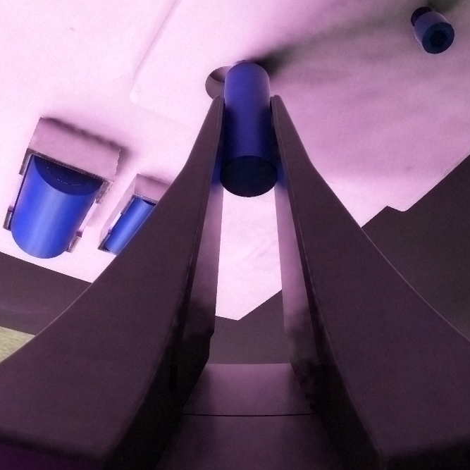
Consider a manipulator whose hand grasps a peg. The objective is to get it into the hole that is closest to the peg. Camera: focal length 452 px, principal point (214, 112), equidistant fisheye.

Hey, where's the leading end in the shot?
(247, 80)

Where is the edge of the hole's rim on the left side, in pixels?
(205, 87)

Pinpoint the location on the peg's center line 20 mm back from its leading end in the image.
(247, 114)

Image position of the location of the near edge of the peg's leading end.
(245, 61)

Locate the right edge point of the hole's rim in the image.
(252, 83)

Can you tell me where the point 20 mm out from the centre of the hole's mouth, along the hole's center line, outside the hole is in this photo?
(231, 121)

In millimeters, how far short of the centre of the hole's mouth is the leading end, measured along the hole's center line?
2.7 mm

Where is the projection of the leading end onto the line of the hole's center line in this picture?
(229, 90)

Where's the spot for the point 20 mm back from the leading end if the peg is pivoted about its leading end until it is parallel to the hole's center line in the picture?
(251, 116)

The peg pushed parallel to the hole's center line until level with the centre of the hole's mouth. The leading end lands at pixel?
(246, 76)

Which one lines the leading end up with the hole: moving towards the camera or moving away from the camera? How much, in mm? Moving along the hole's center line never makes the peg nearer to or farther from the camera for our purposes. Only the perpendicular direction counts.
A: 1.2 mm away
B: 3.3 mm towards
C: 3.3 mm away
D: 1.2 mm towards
C

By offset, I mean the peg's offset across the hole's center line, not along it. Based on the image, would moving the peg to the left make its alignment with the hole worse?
No

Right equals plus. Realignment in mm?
-6.6 mm

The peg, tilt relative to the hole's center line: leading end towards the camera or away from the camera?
away

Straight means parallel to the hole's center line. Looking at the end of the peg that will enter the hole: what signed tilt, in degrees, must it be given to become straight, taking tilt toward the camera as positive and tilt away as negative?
3°

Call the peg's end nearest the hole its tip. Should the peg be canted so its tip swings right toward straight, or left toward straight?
Left

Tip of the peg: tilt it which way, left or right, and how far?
3° to the left
